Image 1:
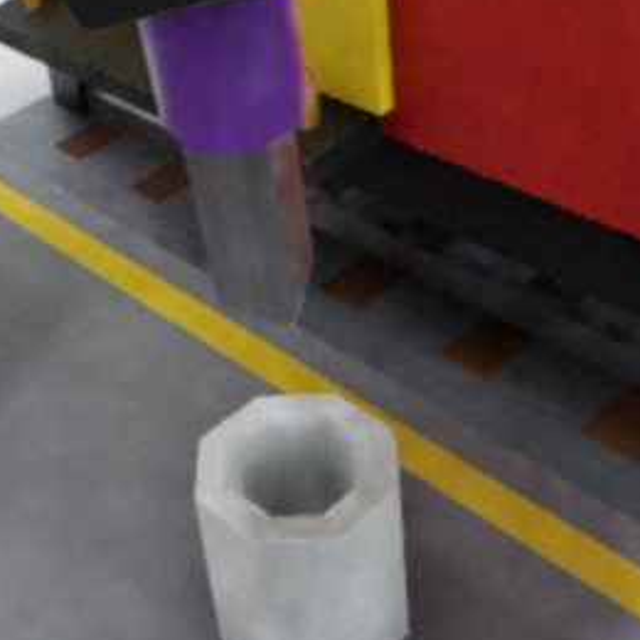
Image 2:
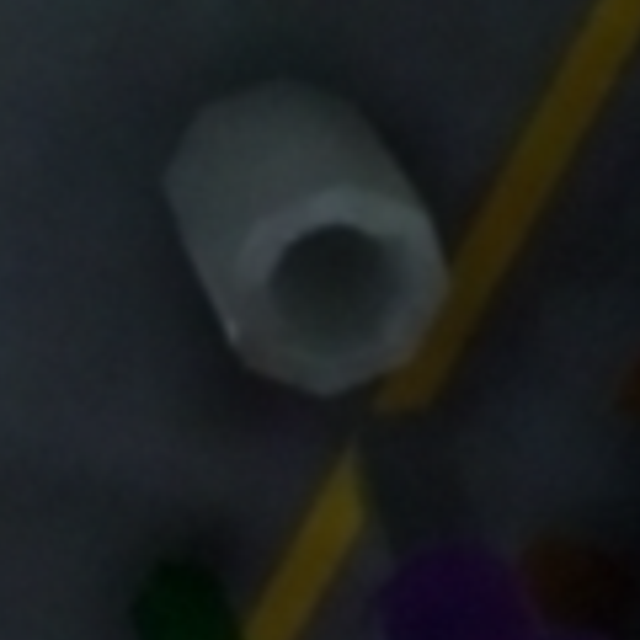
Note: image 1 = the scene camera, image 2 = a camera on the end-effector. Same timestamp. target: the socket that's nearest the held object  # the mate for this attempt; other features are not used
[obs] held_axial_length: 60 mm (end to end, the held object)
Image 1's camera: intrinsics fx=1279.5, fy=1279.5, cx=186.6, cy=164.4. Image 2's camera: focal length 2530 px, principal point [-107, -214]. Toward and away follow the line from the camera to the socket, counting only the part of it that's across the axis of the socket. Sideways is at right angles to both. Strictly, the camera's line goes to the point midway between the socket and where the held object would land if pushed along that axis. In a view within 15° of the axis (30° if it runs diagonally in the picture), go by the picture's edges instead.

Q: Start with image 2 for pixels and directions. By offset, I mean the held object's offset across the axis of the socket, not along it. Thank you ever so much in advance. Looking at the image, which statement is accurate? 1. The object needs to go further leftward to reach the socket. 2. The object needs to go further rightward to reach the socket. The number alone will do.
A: 2
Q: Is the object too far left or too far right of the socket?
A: left
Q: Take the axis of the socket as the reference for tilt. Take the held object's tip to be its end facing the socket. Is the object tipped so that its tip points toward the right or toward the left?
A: Its tip points toward the right.
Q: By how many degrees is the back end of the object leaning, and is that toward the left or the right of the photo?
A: 6.4°, toward the left.
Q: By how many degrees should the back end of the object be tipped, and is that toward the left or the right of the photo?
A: 6.4°, toward the right.
